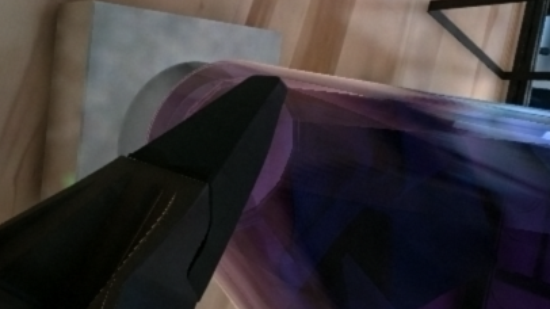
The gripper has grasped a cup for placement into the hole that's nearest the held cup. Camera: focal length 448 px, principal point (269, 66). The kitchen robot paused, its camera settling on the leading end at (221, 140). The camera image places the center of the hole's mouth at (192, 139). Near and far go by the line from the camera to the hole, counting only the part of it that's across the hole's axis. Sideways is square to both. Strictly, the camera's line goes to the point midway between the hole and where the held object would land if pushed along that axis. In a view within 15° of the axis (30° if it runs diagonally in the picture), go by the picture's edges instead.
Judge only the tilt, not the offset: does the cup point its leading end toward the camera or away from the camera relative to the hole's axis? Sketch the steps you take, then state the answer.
If it were straight, the cup would be seen about 39° from end-on
It's seen about 38° from end-on
Its rear end leans 39 - 38 = 1° toward the camera, so its leading end points away from the camera
=> Away
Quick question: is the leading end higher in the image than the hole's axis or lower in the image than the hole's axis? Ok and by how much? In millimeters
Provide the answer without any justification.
3.1 mm higher
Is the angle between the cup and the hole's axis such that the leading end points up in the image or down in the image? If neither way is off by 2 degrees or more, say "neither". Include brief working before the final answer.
Leading end at (221, 140)
50 mm back along its center line: (314, 195)
If it were straight, that would be at (325, 173)
The difference has a component of 24.3 px down in the image
At about 3.55 px/mm, that's 24.3 / 3.55 = 6.8 mm
Its rear end leans asin(6.8 / 50) = 8° that way, so its leading end points up in the image
=> Up
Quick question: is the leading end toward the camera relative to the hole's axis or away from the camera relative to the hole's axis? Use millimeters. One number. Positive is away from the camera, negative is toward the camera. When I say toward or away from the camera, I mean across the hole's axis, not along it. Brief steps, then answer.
Leading end at (221, 140), hole at (192, 139)
Gap along the axis ≈ 28.1 mm
Pushed straight in, it lands at (180, 127)
Its miss has a component of 15.0 px toward the camera
Scale that way ≈ 1.96 px/mm
Offset = 15.0 / 1.96 = 7.7 mm
=> -7.7
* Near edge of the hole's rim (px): (123, 117)
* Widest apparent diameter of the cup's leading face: 170 px
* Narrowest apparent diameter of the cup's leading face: 132 px
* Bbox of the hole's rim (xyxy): [117, 61, 251, 218]
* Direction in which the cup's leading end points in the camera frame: [-0.61, -0.19, 0.77]
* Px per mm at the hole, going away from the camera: 1.9
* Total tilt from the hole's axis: 8 degrees
